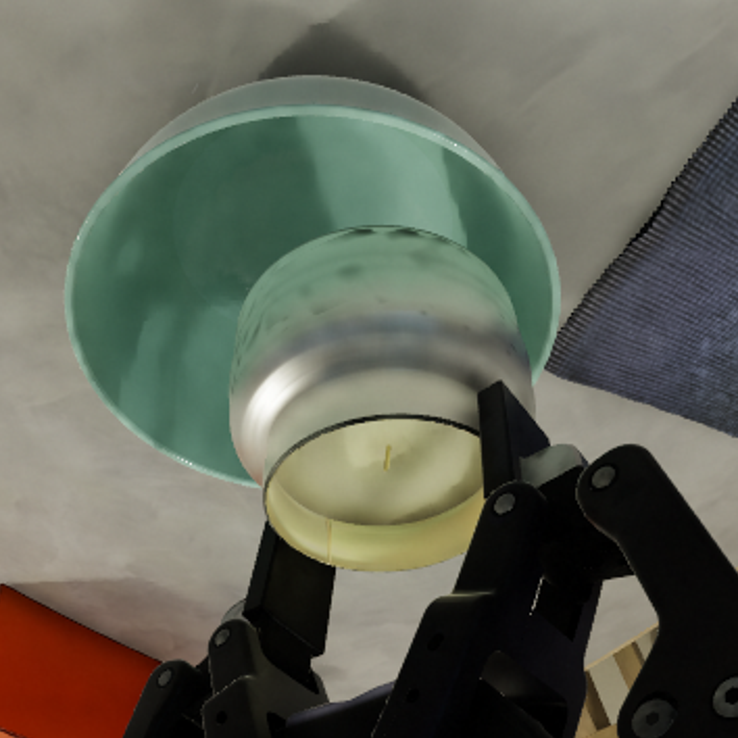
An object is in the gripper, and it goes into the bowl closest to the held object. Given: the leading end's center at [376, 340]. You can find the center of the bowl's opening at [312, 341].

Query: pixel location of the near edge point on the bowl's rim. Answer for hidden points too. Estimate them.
[295, 115]
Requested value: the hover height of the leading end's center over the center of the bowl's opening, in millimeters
5 mm
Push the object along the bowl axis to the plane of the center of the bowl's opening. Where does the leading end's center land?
[375, 329]
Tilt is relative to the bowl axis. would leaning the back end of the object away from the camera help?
yes
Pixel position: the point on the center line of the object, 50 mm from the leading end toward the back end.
[388, 472]
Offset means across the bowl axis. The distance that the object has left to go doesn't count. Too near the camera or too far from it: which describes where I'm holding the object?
Too near the camera.
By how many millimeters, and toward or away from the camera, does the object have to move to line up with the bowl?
3 mm away from the camera.
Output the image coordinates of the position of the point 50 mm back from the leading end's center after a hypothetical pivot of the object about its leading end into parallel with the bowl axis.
[391, 477]
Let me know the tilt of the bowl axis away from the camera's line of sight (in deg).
41.6°
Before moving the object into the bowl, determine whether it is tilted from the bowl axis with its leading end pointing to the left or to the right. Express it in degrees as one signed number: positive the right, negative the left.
+1.0
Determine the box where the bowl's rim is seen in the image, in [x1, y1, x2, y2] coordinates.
[72, 116, 551, 489]
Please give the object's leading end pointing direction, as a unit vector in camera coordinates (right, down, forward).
[-0.09, -0.54, 0.83]
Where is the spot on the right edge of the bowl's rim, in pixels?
[551, 326]
